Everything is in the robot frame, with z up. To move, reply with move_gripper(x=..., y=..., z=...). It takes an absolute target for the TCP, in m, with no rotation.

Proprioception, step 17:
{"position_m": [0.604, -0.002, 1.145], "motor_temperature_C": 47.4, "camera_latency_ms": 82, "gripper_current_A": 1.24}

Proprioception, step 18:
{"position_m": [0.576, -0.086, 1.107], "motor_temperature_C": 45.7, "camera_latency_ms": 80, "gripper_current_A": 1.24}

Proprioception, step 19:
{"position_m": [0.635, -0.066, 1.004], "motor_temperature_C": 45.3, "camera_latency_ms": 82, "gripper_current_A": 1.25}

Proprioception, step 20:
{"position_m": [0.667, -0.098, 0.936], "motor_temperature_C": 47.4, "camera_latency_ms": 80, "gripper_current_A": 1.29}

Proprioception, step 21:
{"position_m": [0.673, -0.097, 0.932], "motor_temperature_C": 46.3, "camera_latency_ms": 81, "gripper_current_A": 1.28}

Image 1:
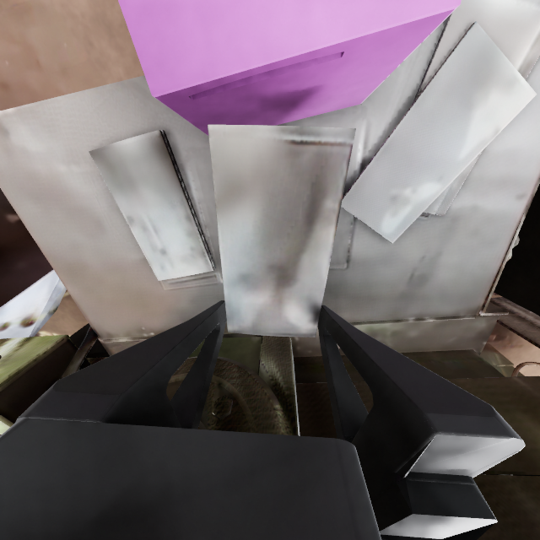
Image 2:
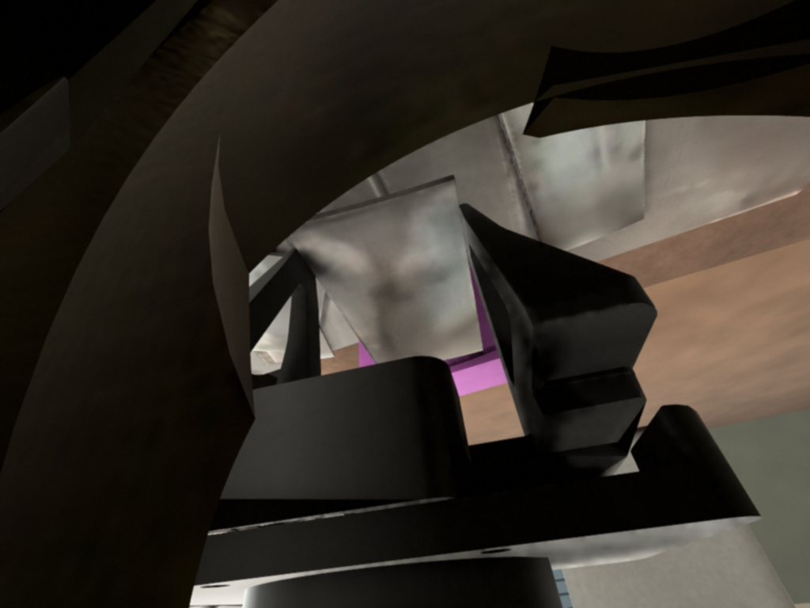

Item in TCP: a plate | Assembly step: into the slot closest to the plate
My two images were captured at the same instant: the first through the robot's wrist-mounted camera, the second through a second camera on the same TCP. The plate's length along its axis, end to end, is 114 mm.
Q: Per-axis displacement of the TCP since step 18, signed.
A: [0.097, -0.011, -0.175]
